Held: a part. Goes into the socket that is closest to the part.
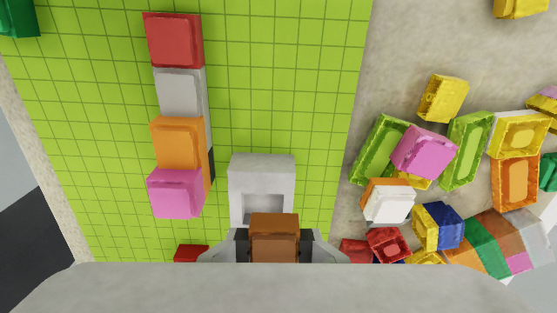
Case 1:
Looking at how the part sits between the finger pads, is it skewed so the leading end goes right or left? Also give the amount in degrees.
Right, 1 degree
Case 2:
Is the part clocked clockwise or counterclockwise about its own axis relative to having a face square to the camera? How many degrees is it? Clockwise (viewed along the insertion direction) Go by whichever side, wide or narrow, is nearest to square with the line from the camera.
Counterclockwise, 1 degree
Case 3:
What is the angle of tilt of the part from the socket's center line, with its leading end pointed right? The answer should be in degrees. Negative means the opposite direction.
0
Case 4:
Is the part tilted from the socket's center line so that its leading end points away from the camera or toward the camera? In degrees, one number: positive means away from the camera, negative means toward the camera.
5
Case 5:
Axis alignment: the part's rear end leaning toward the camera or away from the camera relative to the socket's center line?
Toward
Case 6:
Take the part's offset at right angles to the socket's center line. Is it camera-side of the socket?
Yes.
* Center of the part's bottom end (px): (274, 230)
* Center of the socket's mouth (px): (262, 210)
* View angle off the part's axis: 41 degrees
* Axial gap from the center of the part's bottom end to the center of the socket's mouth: 0.029 m
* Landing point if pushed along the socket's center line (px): (275, 204)
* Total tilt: 5 degrees
